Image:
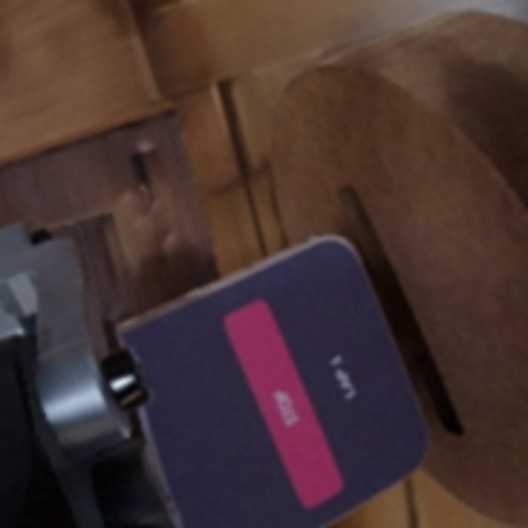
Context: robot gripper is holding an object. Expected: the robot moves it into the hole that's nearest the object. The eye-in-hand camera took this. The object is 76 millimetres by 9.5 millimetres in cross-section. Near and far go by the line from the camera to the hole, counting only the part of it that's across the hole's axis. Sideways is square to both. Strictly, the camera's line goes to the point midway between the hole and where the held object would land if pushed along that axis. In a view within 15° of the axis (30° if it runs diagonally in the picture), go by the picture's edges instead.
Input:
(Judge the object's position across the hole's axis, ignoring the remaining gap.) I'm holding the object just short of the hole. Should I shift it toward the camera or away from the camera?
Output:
I should shift it toward the camera.
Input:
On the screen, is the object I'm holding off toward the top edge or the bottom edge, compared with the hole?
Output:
bottom
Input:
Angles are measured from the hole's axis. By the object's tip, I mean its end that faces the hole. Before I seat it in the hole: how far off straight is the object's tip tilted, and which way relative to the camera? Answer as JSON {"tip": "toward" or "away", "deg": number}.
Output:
{"tip": "away", "deg": 4.4}
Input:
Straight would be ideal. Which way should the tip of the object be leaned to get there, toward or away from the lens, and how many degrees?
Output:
Toward the lens, 4.4°
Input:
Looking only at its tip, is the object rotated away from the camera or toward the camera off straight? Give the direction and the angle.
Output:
Away from the camera, 4.4°
